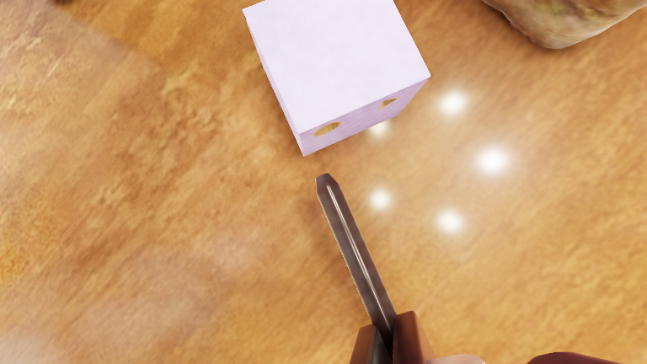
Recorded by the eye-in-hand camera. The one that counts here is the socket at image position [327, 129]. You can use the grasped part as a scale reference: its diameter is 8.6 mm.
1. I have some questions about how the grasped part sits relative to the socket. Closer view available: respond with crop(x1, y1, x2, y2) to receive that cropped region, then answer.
crop(260, 60, 440, 240)
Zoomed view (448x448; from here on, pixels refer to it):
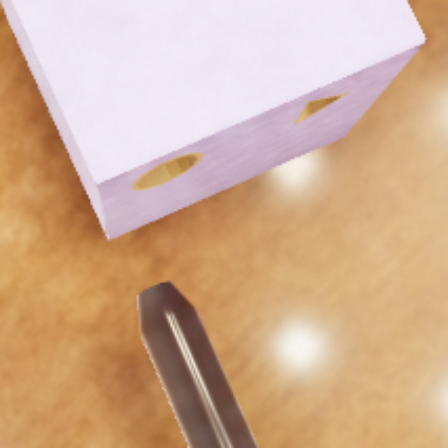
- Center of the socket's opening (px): [167, 172]
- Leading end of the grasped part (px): [153, 289]
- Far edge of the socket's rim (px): [169, 179]
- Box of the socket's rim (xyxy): [137, 155, 197, 187]
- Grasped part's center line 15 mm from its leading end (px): [196, 386]
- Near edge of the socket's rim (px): [165, 163]
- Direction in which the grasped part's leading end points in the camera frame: [-0.40, -0.90, 0.16]
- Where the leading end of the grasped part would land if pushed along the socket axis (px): [111, 197]
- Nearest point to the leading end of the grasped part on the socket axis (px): [210, 263]
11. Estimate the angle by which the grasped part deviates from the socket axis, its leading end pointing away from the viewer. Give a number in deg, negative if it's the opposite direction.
4.2
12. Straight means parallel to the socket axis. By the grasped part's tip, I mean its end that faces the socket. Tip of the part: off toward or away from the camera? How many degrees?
Away, 4.2°
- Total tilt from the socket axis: 4.3°
